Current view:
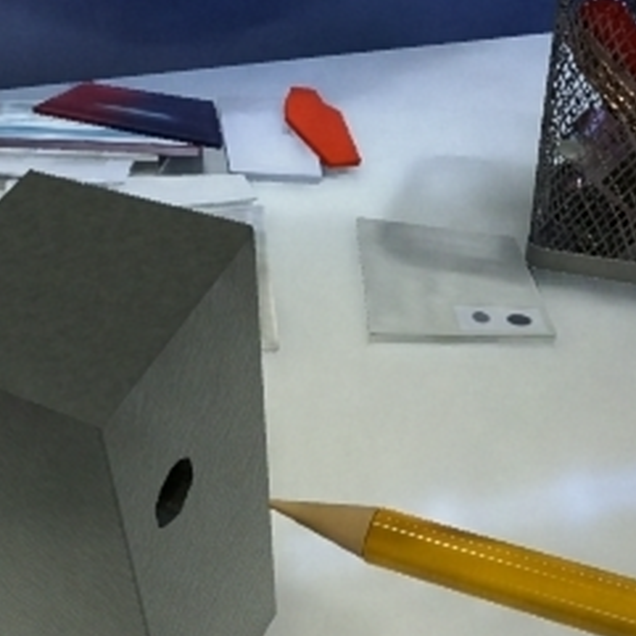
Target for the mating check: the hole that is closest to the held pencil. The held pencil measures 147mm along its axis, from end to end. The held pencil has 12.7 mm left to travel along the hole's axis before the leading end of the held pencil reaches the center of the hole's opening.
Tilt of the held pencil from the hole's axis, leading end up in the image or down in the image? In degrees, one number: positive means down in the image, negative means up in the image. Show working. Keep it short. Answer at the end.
Leading end at [268, 502]
30 mm back along its center line: [506, 574]
If it were straight, that would be at [499, 592]
The difference has a component of 19.2 px up in the image
At about 8.49 px/mm, that's 19.2 / 8.49 = 2.3 mm
Its tail end leans asin(2.3 / 30) = 4° that way, so its leading end points down in the image
Answer: 4

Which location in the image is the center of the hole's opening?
[174, 492]

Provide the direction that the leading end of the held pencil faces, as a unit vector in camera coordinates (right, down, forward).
[-0.85, -0.25, 0.46]

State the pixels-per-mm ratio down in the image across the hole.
7.3

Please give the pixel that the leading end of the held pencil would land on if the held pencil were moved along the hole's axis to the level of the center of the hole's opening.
[184, 470]
